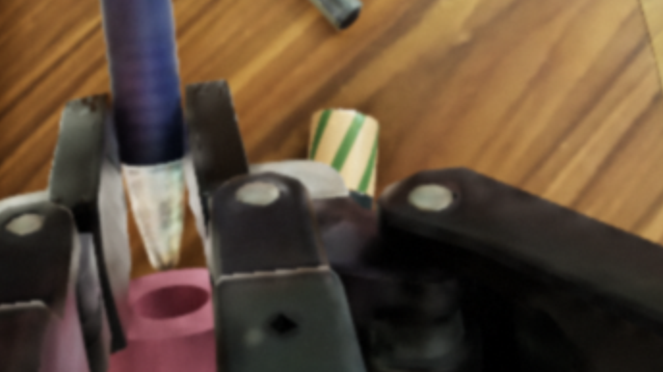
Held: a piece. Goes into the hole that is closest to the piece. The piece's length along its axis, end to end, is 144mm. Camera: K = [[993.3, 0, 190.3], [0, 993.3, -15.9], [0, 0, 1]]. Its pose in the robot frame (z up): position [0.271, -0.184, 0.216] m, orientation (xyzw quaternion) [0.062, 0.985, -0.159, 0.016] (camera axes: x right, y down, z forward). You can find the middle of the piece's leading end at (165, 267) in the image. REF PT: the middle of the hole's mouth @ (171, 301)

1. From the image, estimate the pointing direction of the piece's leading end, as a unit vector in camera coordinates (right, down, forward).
[0.10, 0.98, 0.16]
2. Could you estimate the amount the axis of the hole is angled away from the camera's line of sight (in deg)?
68°
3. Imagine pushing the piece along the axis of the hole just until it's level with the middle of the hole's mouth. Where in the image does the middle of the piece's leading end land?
(169, 297)
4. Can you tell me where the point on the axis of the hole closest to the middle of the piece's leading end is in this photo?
(167, 270)
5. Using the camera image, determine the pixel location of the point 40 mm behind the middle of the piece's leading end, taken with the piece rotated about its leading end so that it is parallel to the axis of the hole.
(132, 21)
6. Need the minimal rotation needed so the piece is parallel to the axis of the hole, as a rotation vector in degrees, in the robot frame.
[5, 1, 1]
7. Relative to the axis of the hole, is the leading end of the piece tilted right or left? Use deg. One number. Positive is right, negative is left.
-1
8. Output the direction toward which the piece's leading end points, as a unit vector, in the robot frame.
[0.03, 0.89, -0.46]
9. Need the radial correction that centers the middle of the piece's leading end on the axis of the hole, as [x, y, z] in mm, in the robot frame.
[-0.3, 0.6, 1.5]
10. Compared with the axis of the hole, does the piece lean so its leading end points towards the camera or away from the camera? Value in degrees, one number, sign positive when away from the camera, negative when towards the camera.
5
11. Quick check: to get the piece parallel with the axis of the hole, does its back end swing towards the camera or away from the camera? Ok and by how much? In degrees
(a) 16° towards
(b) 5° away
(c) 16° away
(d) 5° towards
b
